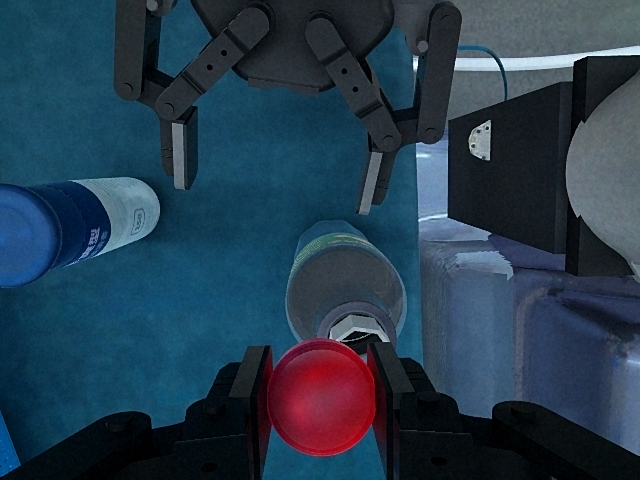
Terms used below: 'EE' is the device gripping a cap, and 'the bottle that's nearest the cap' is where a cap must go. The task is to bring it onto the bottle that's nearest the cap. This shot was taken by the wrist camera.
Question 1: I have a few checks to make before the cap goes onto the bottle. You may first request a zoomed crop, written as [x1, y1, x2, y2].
[210, 230, 460, 480]
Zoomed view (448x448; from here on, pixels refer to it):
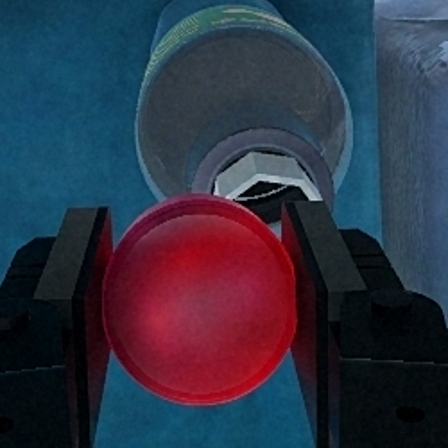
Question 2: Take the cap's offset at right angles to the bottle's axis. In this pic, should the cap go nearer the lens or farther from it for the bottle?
Farther
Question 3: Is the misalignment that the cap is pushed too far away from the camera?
No
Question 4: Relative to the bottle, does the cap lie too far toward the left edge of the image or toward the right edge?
It lies too far toward the left edge.
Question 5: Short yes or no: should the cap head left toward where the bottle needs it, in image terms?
No
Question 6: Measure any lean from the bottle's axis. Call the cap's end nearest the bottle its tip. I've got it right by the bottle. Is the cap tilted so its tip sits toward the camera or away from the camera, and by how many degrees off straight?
Tip away from the camera, 15°
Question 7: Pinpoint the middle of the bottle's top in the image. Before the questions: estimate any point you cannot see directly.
(271, 230)
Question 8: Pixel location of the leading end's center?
(198, 283)
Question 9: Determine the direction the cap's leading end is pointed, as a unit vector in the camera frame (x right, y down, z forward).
[-0.02, 0.13, 0.99]
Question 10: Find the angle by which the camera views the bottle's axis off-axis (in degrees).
21°
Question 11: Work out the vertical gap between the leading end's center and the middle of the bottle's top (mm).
33.2 mm
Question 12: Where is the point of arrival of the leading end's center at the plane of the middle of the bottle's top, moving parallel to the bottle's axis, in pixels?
(193, 215)
